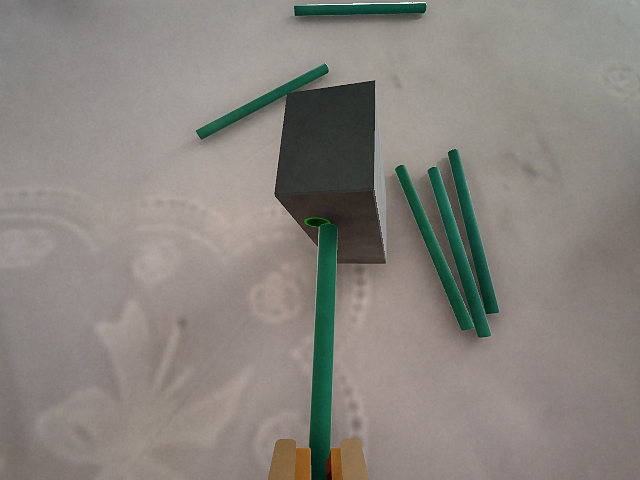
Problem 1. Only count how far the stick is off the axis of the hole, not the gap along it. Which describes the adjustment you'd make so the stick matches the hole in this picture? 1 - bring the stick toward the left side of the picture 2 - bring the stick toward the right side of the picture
1
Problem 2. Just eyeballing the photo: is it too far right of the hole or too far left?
It's too far right.
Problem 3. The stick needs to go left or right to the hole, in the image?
Left
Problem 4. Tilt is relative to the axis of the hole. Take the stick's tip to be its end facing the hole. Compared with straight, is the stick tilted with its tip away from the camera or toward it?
It's tilted with its tip toward the camera.
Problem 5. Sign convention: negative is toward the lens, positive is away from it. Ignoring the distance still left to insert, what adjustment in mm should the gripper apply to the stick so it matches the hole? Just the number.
3.0
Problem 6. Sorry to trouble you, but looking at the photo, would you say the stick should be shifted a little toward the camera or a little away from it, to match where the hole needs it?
away
